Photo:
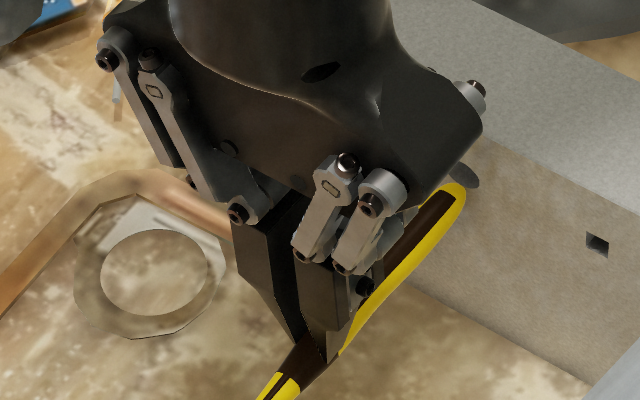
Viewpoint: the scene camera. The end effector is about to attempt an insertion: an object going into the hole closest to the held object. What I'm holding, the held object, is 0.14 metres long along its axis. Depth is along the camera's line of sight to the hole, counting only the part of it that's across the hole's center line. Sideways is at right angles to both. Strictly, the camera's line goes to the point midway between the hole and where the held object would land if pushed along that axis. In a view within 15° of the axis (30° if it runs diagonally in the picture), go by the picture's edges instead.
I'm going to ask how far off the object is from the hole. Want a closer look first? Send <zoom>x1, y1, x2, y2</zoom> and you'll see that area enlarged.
<zoom>350, 110, 510, 270</zoom>
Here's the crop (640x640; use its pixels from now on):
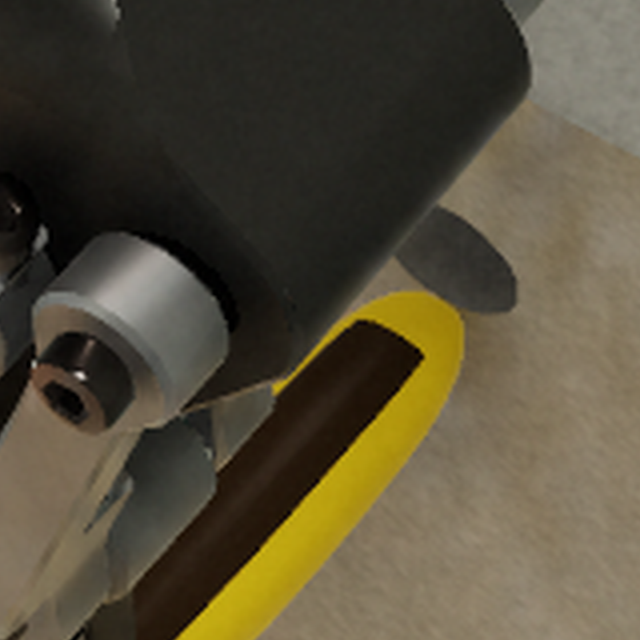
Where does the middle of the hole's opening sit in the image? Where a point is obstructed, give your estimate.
(446, 255)
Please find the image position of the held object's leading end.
(439, 308)
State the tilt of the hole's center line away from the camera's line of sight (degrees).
59
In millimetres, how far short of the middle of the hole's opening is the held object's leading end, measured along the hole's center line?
0.9 mm
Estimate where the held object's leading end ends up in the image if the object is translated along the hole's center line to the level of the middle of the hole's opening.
(446, 299)
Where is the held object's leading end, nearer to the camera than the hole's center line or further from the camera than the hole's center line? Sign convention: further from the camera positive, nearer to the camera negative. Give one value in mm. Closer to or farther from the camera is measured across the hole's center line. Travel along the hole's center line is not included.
4.6
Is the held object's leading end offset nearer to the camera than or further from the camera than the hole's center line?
Further
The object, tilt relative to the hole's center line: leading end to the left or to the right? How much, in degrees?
0°
